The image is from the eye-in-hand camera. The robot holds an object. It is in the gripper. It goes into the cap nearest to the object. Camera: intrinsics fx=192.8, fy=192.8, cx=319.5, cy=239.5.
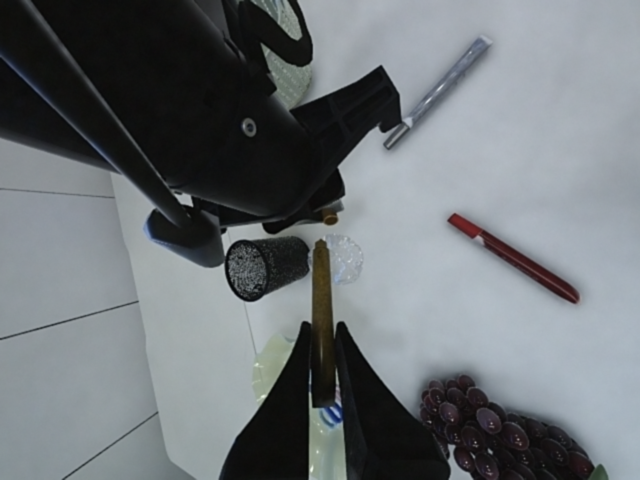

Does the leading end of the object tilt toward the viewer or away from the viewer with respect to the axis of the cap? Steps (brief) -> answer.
Leading end at [320, 238]
50 mm back along its center line: [321, 294]
If it were straight, that would be at [330, 294]
The difference has a component of 1.5 px toward the viewer
At about 0.47 px/mm, that's 1.5 / 0.47 = 3.2 mm
Its tail end leans asin(3.2 / 50) = 4° that way, so its leading end points away from the viewer
Final answer: Away
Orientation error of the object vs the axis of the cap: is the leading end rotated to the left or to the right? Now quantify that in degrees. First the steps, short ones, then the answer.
Leading end at [320, 238]
50 mm back along its center line: [321, 294]
If it were straight, that would be at [330, 294]
The difference has a component of 8.1 px to the left
At about 1.39 px/mm, that's 8.1 / 1.39 = 5.8 mm
Its tail end leans asin(5.8 / 50) = 7° that way, so its leading end points to the right
Final answer: Right, 7°
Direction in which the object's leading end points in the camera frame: [-0.01, -0.79, 0.61]
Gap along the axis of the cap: 17.1 mm
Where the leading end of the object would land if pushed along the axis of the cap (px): [318, 223]
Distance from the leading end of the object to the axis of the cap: 12.0 mm
